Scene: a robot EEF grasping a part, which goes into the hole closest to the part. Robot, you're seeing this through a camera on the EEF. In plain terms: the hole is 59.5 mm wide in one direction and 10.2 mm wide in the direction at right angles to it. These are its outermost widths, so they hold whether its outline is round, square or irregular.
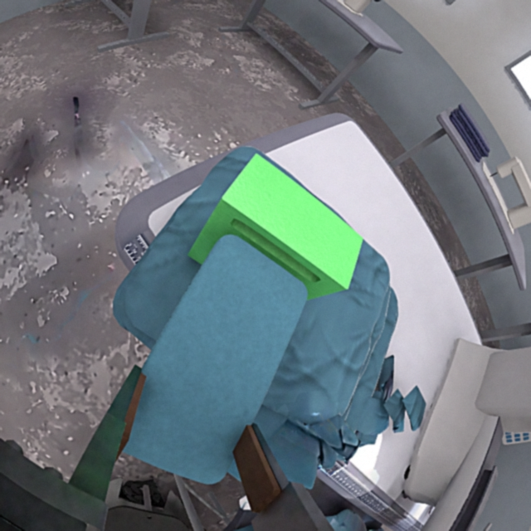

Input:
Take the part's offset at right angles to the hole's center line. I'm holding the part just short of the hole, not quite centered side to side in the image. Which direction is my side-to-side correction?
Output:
Rightward.
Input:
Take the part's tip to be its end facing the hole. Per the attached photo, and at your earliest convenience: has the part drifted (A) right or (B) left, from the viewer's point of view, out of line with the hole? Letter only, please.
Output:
B
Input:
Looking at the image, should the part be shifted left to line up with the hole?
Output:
No
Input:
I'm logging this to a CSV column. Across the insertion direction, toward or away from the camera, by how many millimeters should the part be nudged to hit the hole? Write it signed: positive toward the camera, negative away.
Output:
2.1
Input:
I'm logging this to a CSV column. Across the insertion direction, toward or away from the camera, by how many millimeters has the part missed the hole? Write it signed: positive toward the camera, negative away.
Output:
-2.1
